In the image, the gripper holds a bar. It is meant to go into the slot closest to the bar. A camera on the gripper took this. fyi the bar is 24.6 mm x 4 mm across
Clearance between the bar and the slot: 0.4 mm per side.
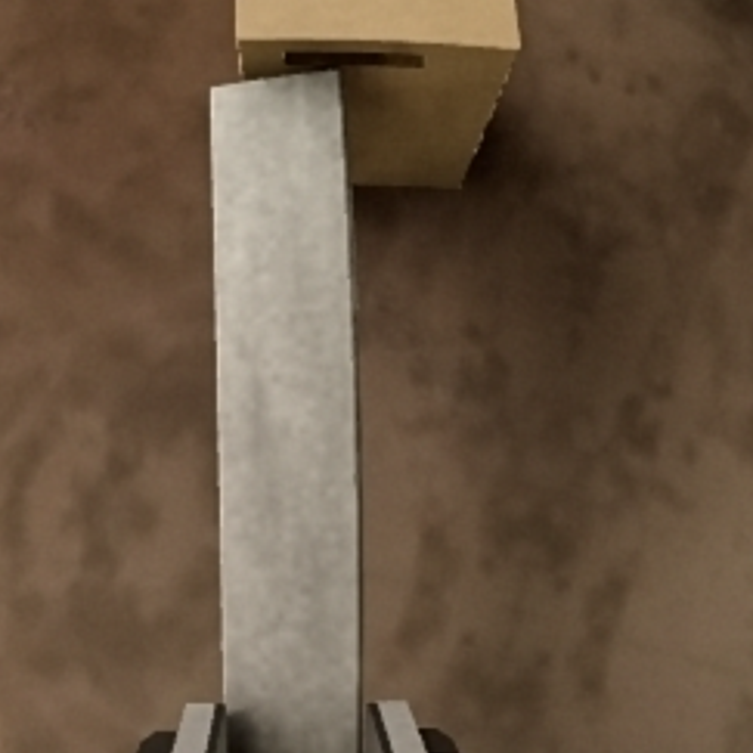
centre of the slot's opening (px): x=355, y=58
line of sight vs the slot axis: 58°
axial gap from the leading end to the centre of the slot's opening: 2 mm
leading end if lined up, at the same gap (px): x=356, y=66
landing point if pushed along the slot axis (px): x=276, y=73
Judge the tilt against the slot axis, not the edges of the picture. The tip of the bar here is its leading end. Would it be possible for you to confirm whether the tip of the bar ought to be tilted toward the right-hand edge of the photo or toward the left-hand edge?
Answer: It ought to be tilted toward the right-hand edge.
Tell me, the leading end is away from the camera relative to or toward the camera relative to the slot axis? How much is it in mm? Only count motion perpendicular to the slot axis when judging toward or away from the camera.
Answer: away, 5 mm
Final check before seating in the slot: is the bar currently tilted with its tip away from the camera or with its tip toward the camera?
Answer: It is tilted with its tip 3° toward the camera.
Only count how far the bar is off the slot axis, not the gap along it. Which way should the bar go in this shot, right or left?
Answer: It should go right.
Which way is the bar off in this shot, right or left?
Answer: It's off to the left.
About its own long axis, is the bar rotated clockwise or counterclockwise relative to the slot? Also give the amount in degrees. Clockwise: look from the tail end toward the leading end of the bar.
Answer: counterclockwise, 15°
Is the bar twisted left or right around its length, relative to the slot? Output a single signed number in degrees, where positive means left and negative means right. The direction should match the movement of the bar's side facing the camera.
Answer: +15
